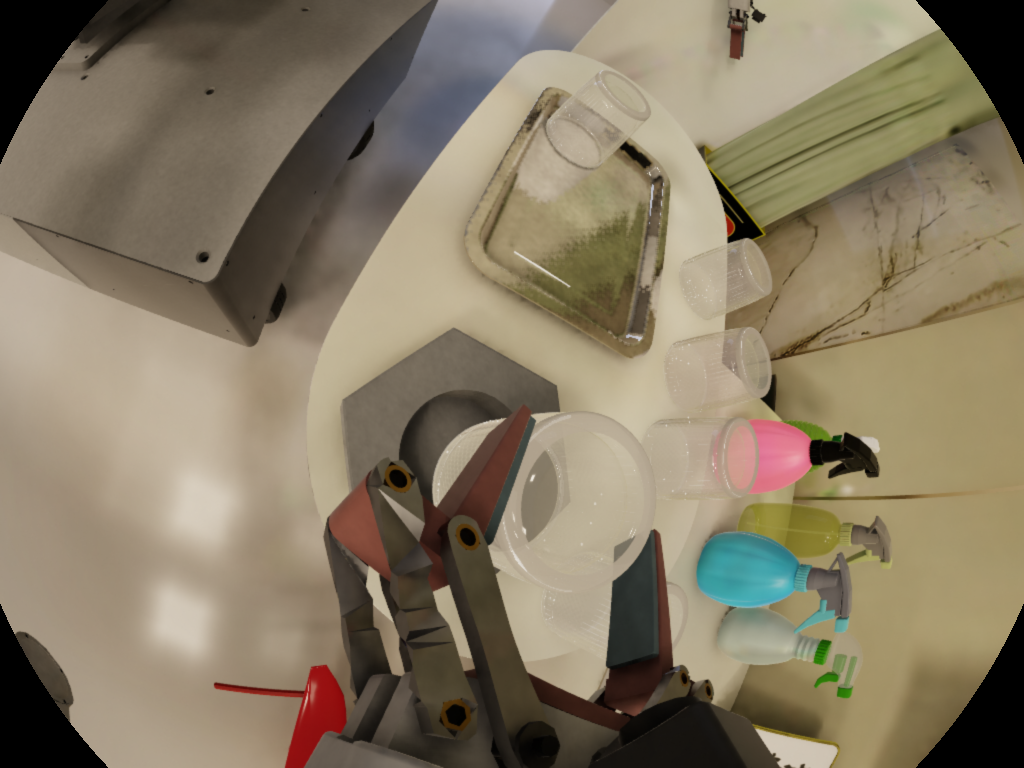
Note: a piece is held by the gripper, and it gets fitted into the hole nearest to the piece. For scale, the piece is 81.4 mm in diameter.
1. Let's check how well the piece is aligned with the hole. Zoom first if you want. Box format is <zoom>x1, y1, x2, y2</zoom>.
<zoom>320, 300, 710, 690</zoom>
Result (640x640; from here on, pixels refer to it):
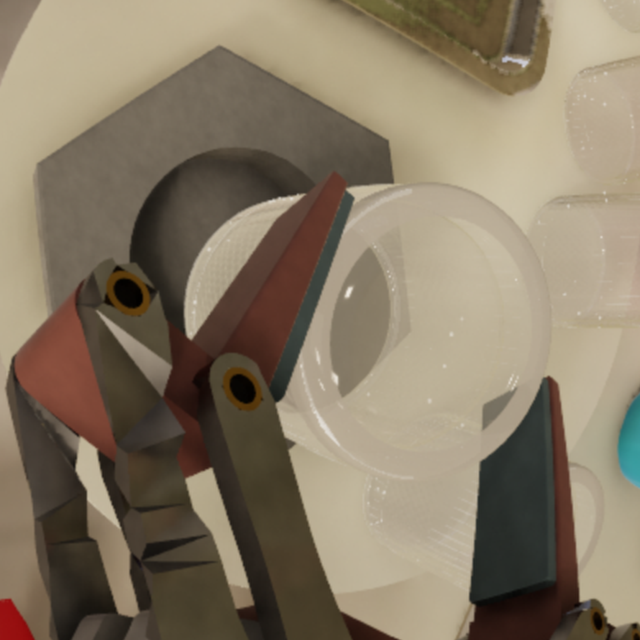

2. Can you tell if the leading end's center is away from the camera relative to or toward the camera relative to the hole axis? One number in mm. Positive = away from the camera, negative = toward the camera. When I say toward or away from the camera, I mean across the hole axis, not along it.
19.3

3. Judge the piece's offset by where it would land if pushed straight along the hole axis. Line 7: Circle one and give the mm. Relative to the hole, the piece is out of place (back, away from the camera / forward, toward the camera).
Back, away from the camera, 19.3 mm
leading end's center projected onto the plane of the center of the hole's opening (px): (284, 309)
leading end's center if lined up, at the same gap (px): (253, 262)
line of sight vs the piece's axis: 20 degrees

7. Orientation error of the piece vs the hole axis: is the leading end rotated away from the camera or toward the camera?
away

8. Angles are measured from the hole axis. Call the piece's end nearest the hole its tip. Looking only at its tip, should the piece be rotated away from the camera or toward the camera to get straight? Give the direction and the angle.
Toward the camera, 6°

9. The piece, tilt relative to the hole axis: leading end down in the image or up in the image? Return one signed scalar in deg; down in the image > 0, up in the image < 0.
1
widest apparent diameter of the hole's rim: 226 px
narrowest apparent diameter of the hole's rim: 212 px
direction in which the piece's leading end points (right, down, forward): [-0.37, 0.19, 0.91]
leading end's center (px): (297, 312)
